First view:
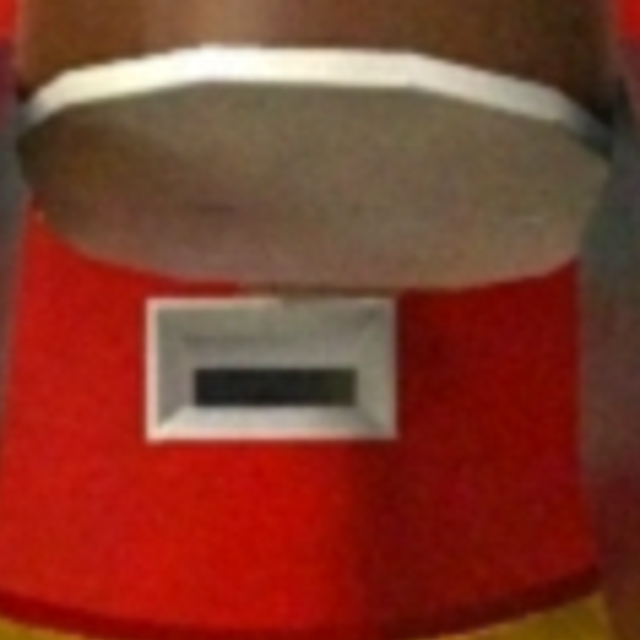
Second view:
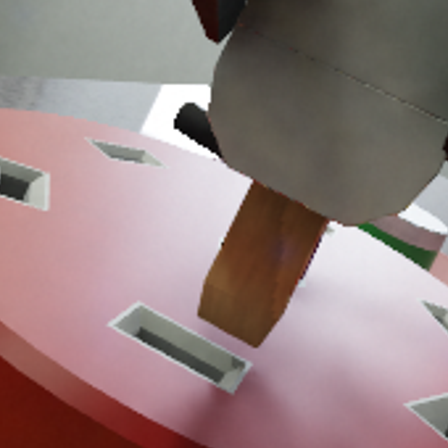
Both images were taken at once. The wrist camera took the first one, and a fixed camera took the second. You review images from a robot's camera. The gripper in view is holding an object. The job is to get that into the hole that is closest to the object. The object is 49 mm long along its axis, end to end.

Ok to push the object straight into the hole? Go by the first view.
No. Tilt the object's upper end 6° down in the image, pivoting on its lower end. Twist it 3° counterclockwise, as seen from its upper end. Move the object 3 mm left and 4 mm down in the image. Then push it straight in.

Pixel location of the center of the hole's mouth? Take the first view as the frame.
(271, 367)

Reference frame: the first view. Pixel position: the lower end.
(325, 285)

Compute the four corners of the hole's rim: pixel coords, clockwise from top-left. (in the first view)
(165, 317), (375, 314), (377, 418), (165, 420)

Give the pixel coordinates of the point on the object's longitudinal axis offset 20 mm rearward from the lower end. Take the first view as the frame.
(320, 188)

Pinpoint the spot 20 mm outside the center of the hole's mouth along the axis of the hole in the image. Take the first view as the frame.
(266, 320)

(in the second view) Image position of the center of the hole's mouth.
(182, 345)

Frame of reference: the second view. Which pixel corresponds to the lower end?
(227, 331)

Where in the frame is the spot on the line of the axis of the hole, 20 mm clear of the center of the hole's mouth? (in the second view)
(267, 169)

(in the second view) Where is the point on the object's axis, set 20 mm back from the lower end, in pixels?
(309, 162)

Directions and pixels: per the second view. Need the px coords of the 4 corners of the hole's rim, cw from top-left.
(120, 326), (142, 308), (240, 362), (225, 385)

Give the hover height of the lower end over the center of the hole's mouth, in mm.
2

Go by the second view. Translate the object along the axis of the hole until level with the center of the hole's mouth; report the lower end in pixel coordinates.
(221, 344)

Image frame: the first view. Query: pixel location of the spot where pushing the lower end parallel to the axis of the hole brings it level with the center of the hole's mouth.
(325, 289)

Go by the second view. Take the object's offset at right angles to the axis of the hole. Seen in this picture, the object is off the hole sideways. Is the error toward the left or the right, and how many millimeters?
Toward the right, 4 mm

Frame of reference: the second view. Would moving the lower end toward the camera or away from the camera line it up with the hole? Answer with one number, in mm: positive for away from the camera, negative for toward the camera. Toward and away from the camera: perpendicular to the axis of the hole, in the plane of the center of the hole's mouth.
-4
